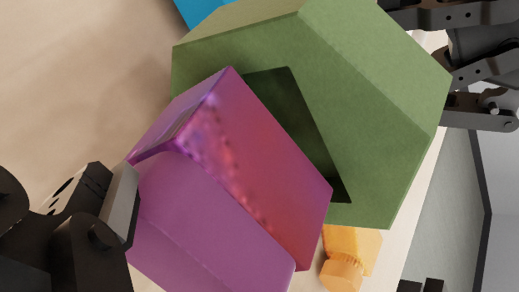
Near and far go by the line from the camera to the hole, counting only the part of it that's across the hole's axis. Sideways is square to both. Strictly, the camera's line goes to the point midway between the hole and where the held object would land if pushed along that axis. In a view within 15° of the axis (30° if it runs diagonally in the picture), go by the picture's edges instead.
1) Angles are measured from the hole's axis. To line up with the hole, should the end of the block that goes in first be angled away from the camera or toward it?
toward

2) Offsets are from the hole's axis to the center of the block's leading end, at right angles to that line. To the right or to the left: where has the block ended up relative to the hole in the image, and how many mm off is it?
To the left, 9.5 mm

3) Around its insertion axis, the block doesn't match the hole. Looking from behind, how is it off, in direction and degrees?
Counter-clockwise by 12°

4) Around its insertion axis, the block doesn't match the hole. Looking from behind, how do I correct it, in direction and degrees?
Clockwise by 12°

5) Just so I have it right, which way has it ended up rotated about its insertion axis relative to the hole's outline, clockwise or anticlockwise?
Anticlockwise

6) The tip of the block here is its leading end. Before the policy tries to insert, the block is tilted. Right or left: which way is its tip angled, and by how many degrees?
Left, 6 degrees

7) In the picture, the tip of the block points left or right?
left

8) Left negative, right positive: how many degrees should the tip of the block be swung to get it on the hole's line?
6°
